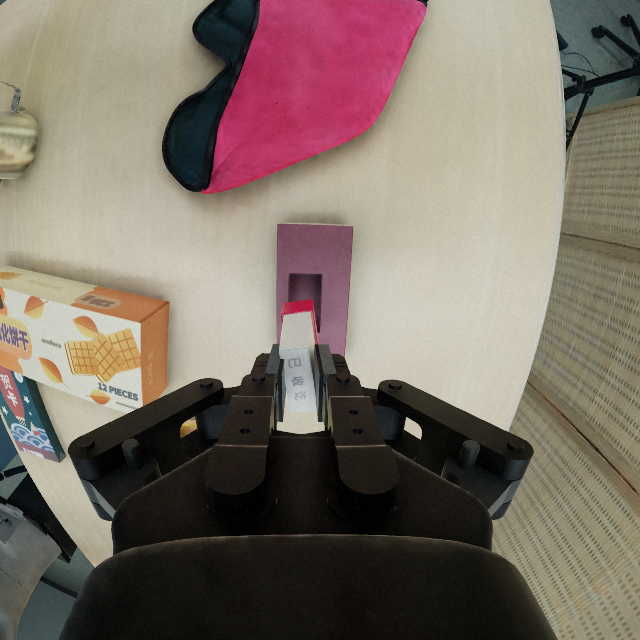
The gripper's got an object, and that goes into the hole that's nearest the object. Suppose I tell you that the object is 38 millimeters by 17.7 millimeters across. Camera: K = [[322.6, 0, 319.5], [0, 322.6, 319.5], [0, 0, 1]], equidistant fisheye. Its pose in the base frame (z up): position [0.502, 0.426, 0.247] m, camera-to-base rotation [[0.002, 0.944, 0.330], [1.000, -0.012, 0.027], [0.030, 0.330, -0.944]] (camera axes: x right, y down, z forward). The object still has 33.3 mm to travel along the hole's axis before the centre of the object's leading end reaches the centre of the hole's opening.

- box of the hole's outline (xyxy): [287, 273, 322, 333]
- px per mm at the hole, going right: 1.4
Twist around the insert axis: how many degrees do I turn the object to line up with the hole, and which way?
9.4°, clockwise
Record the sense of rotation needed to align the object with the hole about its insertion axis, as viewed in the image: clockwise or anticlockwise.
clockwise
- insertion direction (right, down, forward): [-0.03, -0.33, 0.94]
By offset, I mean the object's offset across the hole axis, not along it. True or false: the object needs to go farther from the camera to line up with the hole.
False
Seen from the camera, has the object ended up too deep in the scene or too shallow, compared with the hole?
Too deep
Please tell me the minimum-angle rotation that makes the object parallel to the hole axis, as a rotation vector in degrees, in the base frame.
[0, 1, 0]
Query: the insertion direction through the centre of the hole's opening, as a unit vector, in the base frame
[0.00, 0.00, -1.00]
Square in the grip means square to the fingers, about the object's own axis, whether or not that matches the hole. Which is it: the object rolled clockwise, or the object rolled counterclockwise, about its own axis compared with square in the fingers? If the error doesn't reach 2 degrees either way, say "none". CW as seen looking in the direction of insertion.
counterclockwise
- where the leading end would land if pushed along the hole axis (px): x=303, y=313
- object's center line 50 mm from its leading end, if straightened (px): x=300, y=367
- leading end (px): x=302, y=330
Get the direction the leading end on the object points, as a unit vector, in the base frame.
[0.01, 0.00, -1.00]
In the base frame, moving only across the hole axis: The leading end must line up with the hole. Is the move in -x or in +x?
-x
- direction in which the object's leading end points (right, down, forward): [-0.03, -0.32, 0.95]
